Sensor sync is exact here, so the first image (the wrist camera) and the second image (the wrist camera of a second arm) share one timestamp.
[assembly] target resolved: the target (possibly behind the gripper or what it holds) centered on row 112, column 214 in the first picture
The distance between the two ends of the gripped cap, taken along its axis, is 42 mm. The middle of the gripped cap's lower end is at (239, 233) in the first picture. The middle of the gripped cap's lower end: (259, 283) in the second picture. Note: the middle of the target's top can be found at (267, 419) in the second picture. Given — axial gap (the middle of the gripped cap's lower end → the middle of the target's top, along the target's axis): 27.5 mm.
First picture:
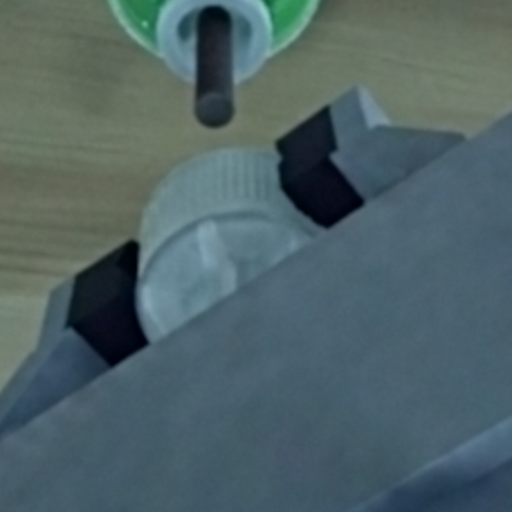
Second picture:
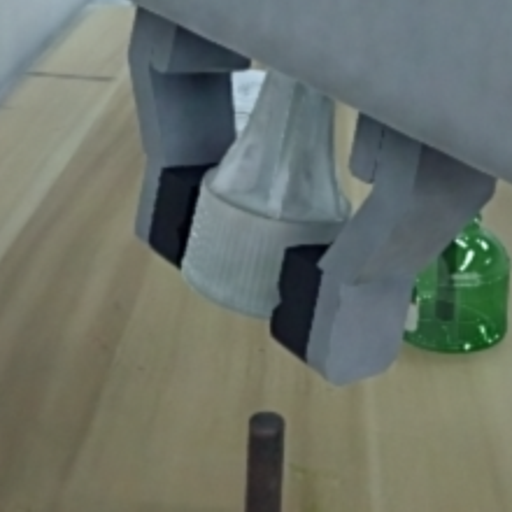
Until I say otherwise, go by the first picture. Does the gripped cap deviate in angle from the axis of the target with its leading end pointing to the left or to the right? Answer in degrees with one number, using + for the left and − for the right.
0
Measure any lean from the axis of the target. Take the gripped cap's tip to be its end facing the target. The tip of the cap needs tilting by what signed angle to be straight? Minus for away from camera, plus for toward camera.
+9°
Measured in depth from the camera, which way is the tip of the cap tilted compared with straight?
Away from the camera
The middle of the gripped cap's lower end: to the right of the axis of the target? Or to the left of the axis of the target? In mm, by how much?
4 mm right
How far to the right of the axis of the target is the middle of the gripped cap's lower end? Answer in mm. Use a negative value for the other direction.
4
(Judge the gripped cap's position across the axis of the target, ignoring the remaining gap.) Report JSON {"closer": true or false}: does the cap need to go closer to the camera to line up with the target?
{"closer": true}
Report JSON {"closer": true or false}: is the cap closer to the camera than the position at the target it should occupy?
{"closer": false}
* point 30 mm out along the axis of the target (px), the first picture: (214, 229)
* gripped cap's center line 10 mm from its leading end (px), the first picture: (240, 271)
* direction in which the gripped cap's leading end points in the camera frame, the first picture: [-0.08, -0.42, 0.91]
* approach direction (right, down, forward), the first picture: [-0.07, -0.56, 0.83]
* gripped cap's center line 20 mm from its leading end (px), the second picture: (281, 176)
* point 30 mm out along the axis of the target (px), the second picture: (274, 261)
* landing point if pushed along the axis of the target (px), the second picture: (252, 431)
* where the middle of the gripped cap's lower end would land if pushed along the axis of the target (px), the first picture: (236, 127)
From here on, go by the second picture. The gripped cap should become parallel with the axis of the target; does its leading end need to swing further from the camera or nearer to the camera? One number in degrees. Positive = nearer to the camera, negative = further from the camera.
-1
